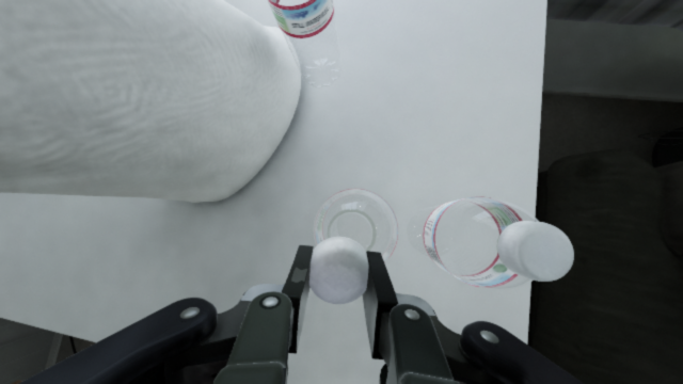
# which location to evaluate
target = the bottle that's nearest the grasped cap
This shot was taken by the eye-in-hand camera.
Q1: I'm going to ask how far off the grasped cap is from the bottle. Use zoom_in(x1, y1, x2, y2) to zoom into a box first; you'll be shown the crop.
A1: zoom_in(260, 180, 430, 350)
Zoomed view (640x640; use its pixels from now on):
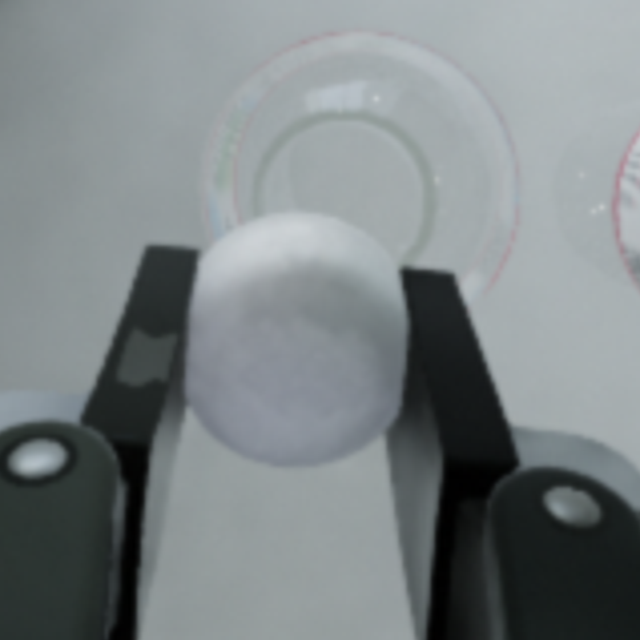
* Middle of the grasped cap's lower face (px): (296, 316)
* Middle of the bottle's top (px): (338, 204)
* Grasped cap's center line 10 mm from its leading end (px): (296, 359)
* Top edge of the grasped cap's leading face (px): (296, 210)
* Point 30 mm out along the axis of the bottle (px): (318, 221)
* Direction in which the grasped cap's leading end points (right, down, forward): [-0.01, -0.19, 0.98]
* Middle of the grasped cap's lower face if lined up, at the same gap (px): (334, 208)
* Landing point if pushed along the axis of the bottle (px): (303, 304)
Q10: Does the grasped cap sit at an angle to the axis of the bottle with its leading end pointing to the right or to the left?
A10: Left
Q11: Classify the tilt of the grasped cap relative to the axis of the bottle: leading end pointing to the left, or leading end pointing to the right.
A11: Left
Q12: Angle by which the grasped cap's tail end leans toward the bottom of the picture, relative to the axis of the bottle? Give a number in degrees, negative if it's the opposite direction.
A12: 18
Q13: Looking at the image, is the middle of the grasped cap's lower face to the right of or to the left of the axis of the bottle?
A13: Left
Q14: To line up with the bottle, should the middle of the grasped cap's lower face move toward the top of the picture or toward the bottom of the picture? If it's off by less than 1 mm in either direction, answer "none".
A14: Up
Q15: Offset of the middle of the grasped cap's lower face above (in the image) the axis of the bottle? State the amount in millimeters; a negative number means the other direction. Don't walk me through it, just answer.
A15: -13.5
